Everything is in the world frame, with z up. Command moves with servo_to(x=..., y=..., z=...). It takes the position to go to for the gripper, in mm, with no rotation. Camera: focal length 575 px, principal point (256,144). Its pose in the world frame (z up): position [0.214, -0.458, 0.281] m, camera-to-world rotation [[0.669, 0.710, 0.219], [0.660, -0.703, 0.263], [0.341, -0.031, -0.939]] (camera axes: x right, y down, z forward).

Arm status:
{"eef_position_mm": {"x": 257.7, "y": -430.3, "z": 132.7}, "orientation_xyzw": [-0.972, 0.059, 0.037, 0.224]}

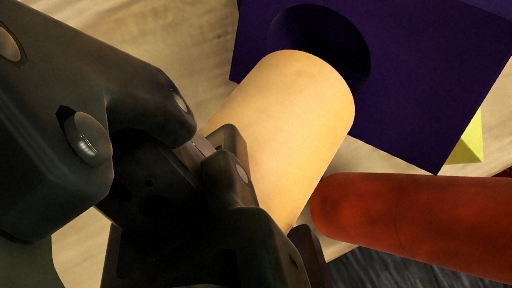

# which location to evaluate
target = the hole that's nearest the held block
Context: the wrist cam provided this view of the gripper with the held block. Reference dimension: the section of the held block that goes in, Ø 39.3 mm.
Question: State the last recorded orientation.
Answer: [-0.972, 0.059, 0.037, 0.224]

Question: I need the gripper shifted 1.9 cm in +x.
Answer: servo_to(x=276.7, y=-430.3, z=132.7)

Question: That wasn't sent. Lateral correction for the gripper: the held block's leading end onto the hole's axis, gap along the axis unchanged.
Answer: servo_to(x=252.6, y=-429.5, z=134.4)
